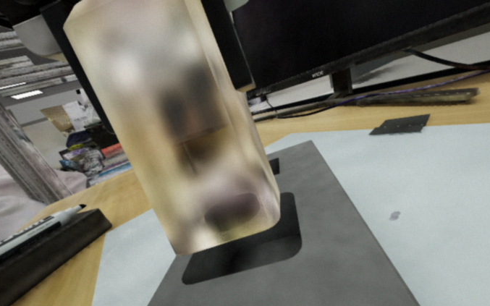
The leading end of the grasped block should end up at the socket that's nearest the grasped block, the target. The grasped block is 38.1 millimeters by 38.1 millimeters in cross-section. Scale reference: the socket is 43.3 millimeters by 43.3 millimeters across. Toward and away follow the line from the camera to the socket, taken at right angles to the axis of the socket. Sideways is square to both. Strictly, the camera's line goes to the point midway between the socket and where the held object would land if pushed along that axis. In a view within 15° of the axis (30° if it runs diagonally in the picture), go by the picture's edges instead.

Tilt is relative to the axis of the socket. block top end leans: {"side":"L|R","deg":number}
{"side":"R","deg":3.1}
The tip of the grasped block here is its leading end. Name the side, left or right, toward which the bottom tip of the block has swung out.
left
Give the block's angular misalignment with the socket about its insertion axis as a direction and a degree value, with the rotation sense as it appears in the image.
anticlockwise 2.6 deg
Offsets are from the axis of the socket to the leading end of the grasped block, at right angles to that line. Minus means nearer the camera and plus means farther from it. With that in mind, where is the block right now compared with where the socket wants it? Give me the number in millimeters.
+2 mm
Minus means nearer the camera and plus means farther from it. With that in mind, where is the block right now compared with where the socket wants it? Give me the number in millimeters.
+2 mm
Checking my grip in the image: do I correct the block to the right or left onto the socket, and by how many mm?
Right, 2 mm
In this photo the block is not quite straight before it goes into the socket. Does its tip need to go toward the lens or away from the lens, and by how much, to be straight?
Away from the lens, 9.2°
